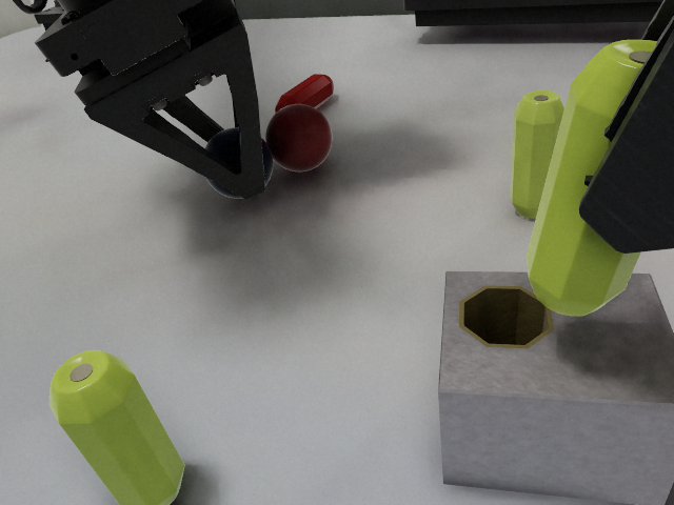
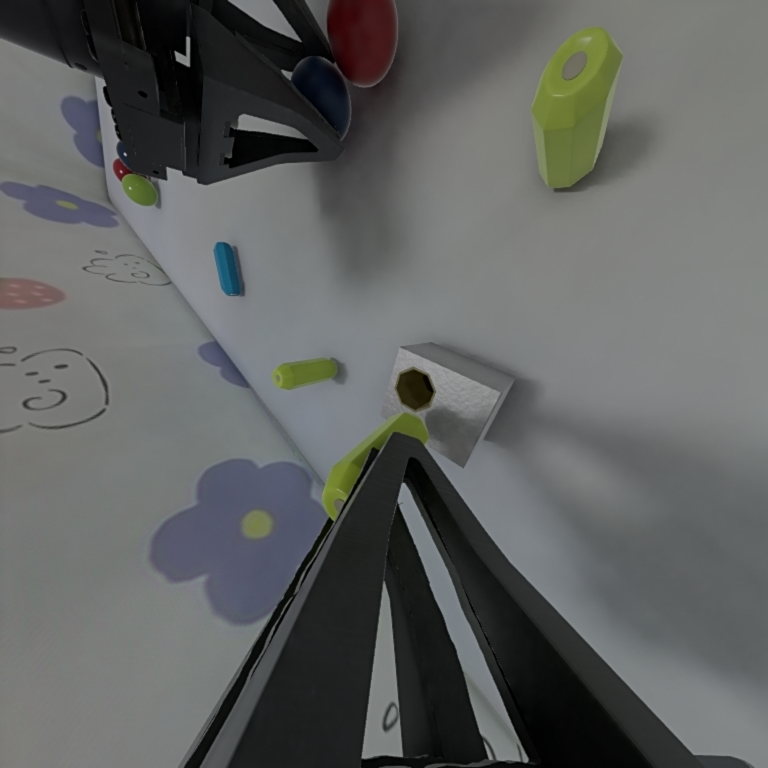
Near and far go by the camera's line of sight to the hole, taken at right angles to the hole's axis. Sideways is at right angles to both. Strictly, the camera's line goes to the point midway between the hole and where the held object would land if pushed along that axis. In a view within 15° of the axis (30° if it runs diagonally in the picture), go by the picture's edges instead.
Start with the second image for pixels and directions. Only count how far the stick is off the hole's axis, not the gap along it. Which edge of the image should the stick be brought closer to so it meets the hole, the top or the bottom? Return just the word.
top

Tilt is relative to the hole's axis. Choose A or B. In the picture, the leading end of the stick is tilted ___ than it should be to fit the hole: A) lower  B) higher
B

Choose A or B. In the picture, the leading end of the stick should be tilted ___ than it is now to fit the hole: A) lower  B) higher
A

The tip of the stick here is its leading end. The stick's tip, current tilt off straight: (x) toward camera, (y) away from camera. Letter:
y

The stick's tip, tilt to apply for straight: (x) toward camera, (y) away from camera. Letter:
x

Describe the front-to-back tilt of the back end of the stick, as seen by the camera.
Leaning toward the camera
